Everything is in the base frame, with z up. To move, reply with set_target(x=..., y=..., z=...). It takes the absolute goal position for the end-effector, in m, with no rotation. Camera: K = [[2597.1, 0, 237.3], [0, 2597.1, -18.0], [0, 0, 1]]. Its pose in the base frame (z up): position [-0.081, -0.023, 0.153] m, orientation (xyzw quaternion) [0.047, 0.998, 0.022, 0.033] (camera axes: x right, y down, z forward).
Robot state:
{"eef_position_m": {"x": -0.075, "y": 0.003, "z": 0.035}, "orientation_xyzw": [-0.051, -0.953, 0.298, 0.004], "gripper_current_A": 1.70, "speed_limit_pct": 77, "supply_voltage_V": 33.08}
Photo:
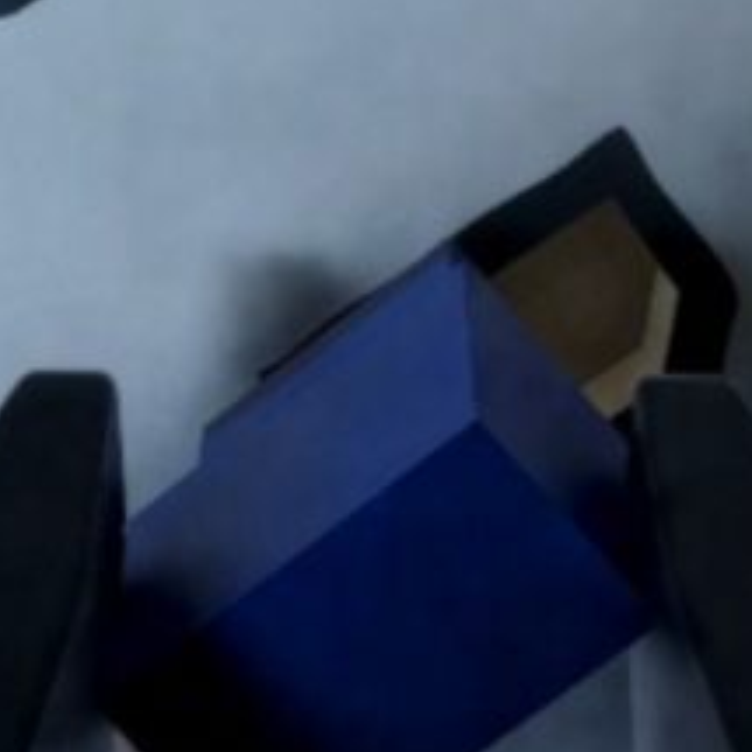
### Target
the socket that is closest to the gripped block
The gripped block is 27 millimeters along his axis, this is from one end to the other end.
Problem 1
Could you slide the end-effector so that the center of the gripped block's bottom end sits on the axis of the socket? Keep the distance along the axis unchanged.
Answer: set_target(x=-0.083, y=0.004, z=0.035)

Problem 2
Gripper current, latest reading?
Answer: 1.70 A
